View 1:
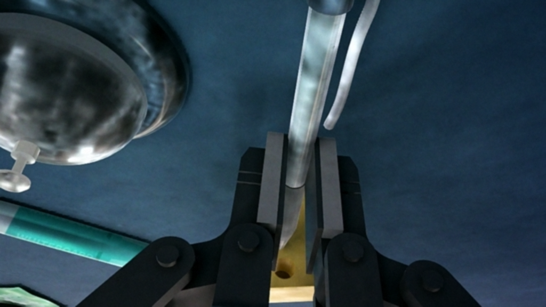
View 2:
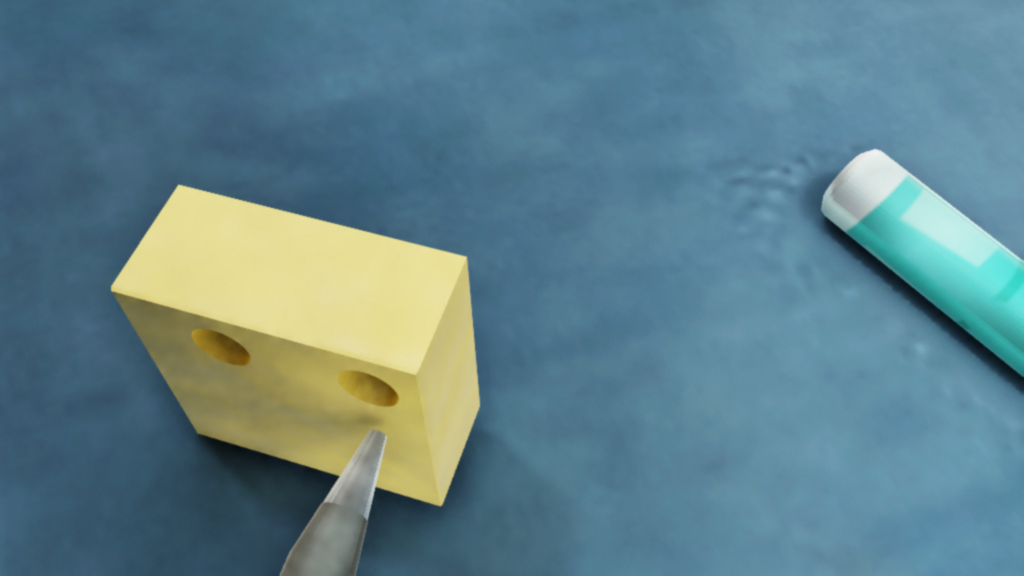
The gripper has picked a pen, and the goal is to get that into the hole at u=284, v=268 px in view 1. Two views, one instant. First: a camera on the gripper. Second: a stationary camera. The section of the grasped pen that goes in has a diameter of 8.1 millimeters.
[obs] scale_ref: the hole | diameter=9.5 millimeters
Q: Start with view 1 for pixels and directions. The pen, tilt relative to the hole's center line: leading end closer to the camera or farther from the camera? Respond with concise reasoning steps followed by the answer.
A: Leading end at (280, 246)
50 mm back along its center line: (292, 185)
If it were straight, that would be at (292, 189)
The difference has a component of 3.8 px farther from the camera
At about 2.47 px/mm, that's 3.8 / 2.47 = 1.5 mm
Its rear end leans asin(1.5 / 50) = 2° that way, so its leading end points closer to the camera
Final answer: Closer

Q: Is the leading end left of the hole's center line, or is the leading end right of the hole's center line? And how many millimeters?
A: Left, 3.9 mm

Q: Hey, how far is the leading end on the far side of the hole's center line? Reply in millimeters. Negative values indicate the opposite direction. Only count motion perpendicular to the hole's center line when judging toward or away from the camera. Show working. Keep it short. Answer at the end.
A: View 1: leading end at (280, 246), hole at (284, 268)
View 2: leading end at (378, 434), hole at (368, 388)
Let g be the gap along the axis, d the offset away from view 1's camera, and s the offset to the right in view 1
s ≈ -3.9 mm
In view 1 it looks 8.3 mm out along the axis: 0.36 g + 0.93 d + 0.02 s = 8.3
In view 2 it looks 5.5 mm out along the axis: 0.91 g + 0.41 d + 0.01 s = 5.5
Solving: g = 2.5 mm, d = 8.1 mm
Final answer: 8.1

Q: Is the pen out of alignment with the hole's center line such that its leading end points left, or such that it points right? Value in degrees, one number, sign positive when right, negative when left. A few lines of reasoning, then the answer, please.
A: Leading end at (280, 246)
50 mm back along its center line: (292, 185)
If it were straight, that would be at (292, 189)
The difference has a component of 1.2 px left
At about 2.88 px/mm, that's 1.2 / 2.88 = 0.4 mm
Its rear end leans asin(0.4 / 50) = 0° that way
Final answer: 0
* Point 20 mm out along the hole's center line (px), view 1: (289, 249)
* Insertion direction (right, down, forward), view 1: [-0.07, 0.56, 0.82]
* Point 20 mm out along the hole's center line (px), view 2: (310, 514)
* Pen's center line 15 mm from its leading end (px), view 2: (338, 526)
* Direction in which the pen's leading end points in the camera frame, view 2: [0.30, -0.80, 0.51]
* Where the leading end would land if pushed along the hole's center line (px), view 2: (384, 419)
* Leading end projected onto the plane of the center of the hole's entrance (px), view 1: (279, 248)

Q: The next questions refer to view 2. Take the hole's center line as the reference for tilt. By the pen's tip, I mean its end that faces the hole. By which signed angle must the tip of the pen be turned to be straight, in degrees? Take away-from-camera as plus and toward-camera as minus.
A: +2°
